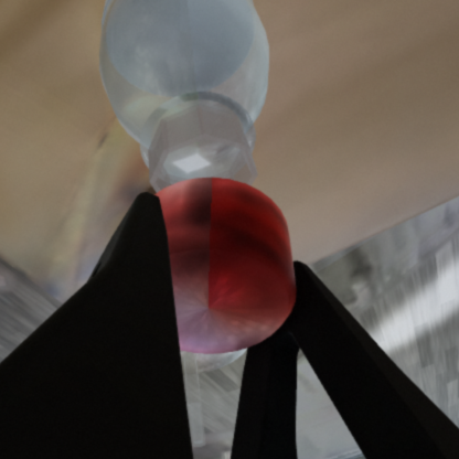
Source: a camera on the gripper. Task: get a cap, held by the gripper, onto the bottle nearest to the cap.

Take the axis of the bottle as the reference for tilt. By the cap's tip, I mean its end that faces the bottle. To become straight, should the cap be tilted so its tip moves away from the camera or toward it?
It should be tilted so its tip moves toward the camera.
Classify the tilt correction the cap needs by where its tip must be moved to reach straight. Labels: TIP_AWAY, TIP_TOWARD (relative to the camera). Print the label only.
TIP_TOWARD
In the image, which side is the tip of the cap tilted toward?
Right
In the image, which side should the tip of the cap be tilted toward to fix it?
Left
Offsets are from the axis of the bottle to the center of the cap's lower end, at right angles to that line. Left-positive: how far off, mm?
0.9 mm
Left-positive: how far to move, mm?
-0.9 mm
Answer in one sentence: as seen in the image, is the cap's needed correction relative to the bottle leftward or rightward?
Its needed correction is rightward.
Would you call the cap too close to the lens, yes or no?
Yes
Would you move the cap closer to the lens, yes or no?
No
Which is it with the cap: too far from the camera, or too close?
Too close to the camera, 6.2 mm.
